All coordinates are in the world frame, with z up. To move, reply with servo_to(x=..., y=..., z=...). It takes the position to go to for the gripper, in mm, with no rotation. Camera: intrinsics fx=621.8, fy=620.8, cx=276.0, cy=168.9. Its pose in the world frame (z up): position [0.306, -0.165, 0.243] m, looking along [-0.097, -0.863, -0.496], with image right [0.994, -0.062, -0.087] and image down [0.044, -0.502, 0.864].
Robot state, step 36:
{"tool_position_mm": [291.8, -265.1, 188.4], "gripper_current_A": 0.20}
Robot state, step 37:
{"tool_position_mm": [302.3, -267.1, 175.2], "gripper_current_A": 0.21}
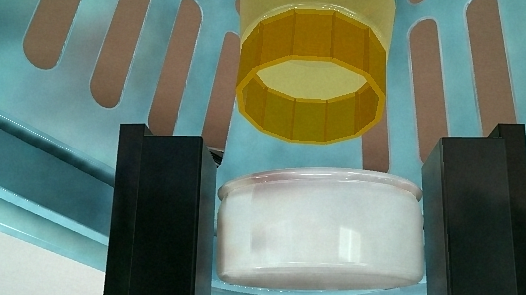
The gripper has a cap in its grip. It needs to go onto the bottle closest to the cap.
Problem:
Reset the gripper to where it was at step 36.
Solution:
servo_to(x=291.8, y=-265.1, z=188.4)
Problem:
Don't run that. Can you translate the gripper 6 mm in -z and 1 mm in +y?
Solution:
servo_to(x=302.3, y=-266.1, z=169.2)
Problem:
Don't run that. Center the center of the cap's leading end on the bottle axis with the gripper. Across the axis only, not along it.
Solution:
servo_to(x=299.0, y=-271.4, z=175.2)
